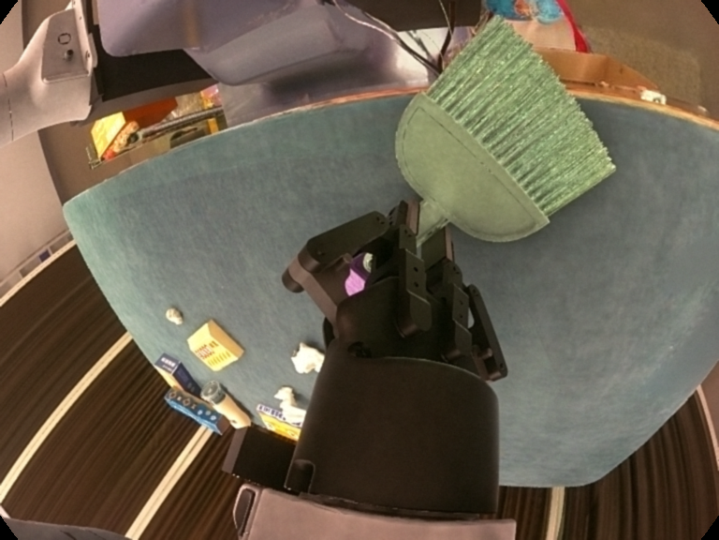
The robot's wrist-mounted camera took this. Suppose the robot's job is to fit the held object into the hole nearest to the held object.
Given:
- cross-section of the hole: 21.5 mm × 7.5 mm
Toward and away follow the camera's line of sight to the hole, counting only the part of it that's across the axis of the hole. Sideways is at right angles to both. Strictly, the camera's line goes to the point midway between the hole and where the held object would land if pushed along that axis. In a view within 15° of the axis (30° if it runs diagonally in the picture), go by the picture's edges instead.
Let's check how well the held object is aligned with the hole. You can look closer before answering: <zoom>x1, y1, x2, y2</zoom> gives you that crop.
<zoom>330, 220, 430, 320</zoom>
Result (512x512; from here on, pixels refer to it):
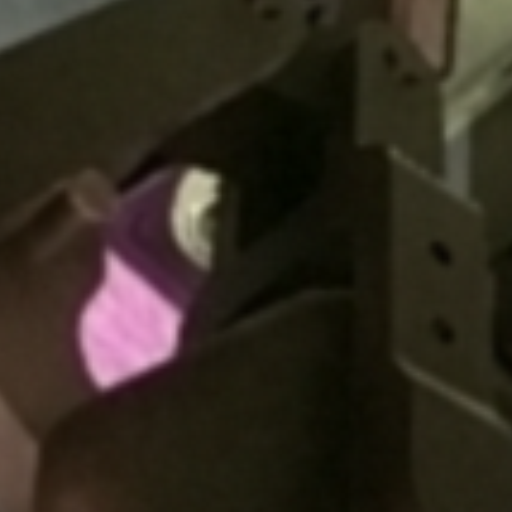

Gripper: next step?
Twist the held object 12° clockwise, as seen from its back end. Shift the held object 5.1 mm towards the camera. Then push it straight in.
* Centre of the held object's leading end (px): (201, 250)
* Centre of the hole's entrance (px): (184, 268)
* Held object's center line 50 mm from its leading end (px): (414, 66)
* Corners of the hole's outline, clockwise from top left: (141, 209), (243, 300), (228, 328), (123, 236)
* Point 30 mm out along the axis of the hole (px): (307, 160)
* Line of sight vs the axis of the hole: 51°
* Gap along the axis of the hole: 0.8 mm
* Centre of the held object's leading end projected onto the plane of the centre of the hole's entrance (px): (198, 253)
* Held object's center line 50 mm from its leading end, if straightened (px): (414, 61)
